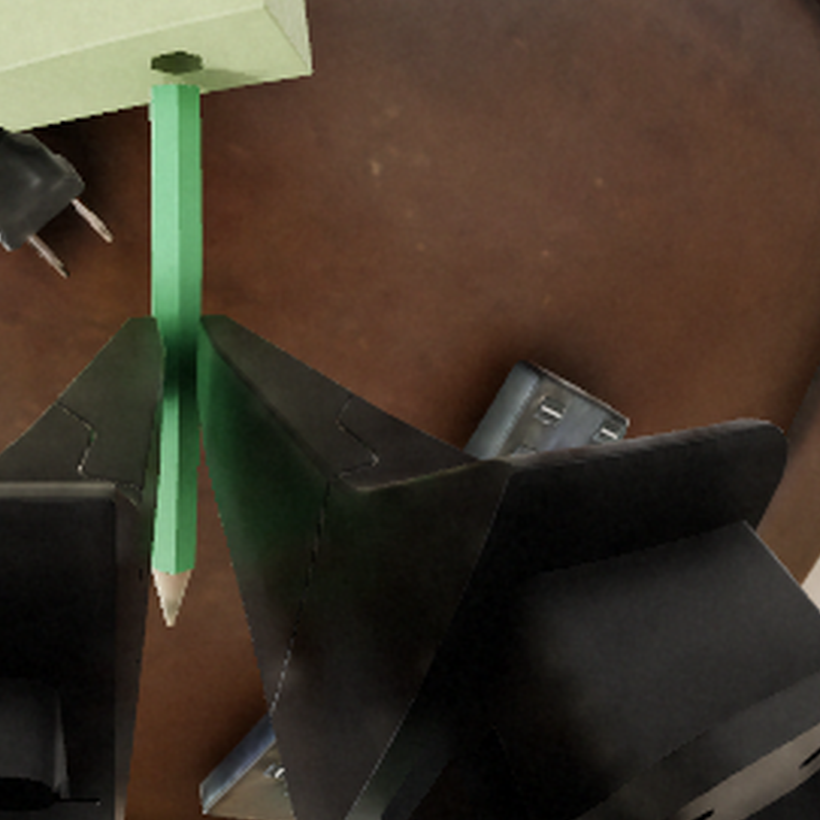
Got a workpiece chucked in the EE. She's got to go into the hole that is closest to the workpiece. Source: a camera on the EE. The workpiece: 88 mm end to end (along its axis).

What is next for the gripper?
Swing the workpiece's rear end 14° toward the viewer, pivoting on its leading end. Move the workpiece 0.6 mm to the right and 3.3 mm toward the viewer. Then push it straight in.
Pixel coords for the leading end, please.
(174, 87)
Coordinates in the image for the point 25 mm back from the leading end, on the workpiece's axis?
(176, 256)
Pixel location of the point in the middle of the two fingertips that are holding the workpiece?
(169, 349)
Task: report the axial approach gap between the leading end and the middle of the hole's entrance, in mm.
2.4 mm
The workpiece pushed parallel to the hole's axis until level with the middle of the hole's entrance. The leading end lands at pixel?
(173, 72)
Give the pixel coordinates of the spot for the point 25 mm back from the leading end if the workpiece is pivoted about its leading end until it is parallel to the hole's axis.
(180, 255)
